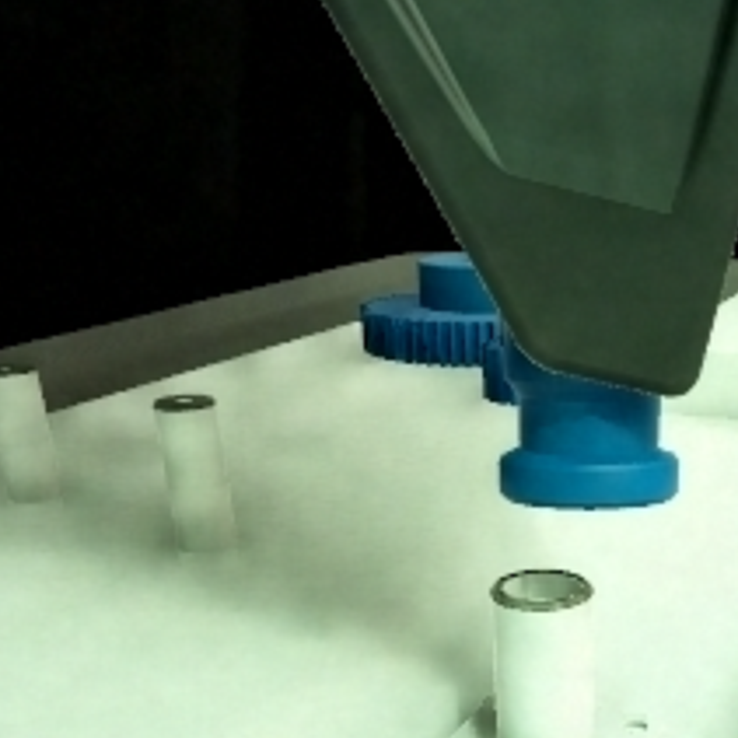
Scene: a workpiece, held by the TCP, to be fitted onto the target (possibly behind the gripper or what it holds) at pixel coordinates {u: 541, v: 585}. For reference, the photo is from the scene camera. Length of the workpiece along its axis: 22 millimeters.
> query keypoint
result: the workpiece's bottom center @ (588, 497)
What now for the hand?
Tilt the workpiece's back end 8° toward the camera, pivoting on its bottom. Move the workpiece 4 mm left and 2 mm toward the camera. Then guide it straight on.
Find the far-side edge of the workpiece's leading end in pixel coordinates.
(586, 483)
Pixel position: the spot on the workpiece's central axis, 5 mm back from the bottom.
(589, 433)
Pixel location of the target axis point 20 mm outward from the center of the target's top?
(535, 327)
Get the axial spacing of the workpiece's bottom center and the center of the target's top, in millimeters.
7
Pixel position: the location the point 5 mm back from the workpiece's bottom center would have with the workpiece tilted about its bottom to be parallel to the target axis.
(588, 434)
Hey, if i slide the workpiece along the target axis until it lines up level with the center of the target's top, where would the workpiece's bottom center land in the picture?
(589, 575)
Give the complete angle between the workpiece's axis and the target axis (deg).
8
